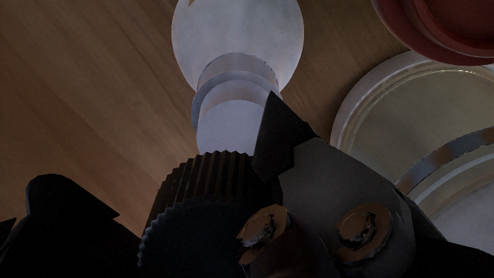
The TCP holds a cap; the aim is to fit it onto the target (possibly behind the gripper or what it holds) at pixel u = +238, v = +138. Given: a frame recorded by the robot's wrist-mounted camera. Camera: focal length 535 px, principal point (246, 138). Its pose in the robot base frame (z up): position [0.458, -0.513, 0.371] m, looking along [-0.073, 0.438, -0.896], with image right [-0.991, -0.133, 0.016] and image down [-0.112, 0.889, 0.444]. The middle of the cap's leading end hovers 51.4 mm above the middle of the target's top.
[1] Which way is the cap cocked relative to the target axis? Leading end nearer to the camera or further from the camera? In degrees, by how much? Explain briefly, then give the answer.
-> If it were straight, the cap would be seen about 34° from end-on
It's seen about 32° from end-on
Its back end leans 34 - 32 = 2° nearer to the camera, so its leading end points further from the camera
Answer: 2° further

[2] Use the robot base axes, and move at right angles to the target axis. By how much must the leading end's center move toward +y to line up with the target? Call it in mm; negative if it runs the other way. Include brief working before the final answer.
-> Move to the right ≈ 2.8 mm, along [-0.99, -0.11, 0.00]
Move further from the camera ≈ 6.9 mm, along [-0.11, 0.99, 0.00]
y: 2.8 × -0.11 + 6.9 × 0.99 = 6.5 mm
Answer: 6.5

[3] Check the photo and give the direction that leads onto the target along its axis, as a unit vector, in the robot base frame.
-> [0.00, 0.00, -1.00]

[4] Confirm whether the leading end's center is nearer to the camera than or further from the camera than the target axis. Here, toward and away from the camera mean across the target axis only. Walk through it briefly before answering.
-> Leading end at (226, 214), target at (238, 138)
Gap along the axis ≈ 51.4 mm
Pushed straight on, it lands at (229, 118)
Its miss has a component of 20.2 px nearer to the camera
Scale that way ≈ 2.94 px/mm
Offset = 20.2 / 2.94 = 6.9 mm
Answer: nearer

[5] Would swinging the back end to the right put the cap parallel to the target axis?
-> yes

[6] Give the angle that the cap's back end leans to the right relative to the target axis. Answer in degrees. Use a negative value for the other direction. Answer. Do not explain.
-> -3

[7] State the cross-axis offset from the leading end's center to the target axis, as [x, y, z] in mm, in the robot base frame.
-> [-3.5, 6.5, 0.0]
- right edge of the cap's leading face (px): (298, 217)
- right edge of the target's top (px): (280, 139)
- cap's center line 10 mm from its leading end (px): (223, 241)
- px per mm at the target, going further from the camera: 2.9
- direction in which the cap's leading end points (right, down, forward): [0.03, -0.40, 0.91]
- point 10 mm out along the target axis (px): (238, 153)
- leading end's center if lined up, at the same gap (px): (238, 240)
